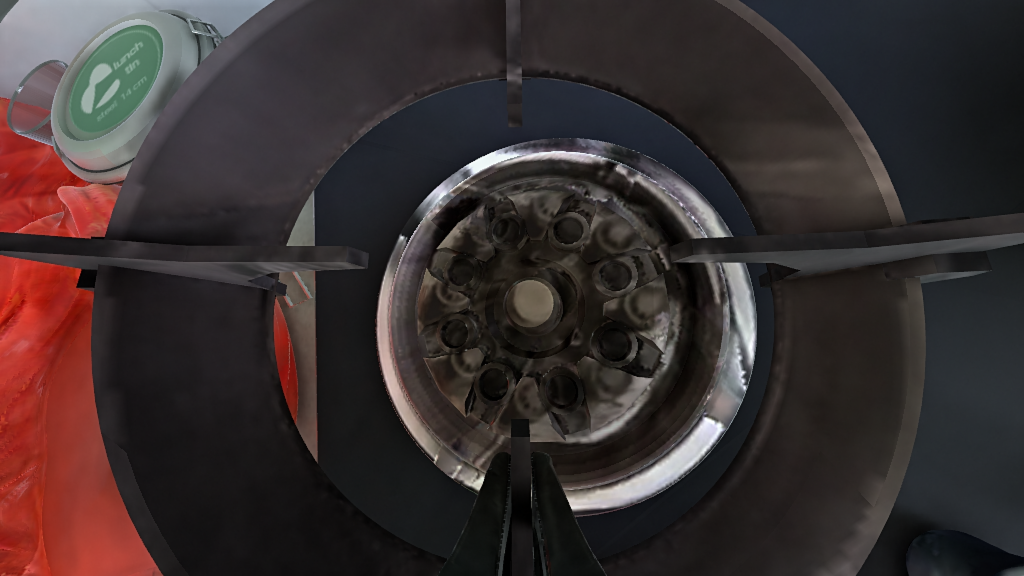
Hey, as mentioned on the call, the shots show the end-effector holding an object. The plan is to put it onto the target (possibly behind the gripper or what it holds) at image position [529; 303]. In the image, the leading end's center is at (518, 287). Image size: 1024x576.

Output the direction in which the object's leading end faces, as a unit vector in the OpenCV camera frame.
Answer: [0.03, 0.21, 0.98]
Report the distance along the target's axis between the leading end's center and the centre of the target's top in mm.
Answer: Can't tell exactly when looking along the axis: roughly 27 to 44 mm. A side view would settle it.
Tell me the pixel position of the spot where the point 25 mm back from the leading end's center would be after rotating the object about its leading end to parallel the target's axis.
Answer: (505, 273)
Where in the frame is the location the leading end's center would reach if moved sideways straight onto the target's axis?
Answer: (517, 292)
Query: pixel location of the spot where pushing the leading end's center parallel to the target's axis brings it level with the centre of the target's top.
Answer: (530, 299)
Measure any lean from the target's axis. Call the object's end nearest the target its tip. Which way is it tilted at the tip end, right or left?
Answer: left
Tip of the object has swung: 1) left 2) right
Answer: 1
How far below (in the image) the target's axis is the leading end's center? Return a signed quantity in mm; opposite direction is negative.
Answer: -2.1
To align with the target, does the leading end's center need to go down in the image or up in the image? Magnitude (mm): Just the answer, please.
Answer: 2.1 mm down
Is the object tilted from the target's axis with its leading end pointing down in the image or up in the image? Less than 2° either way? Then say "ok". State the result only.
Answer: ok
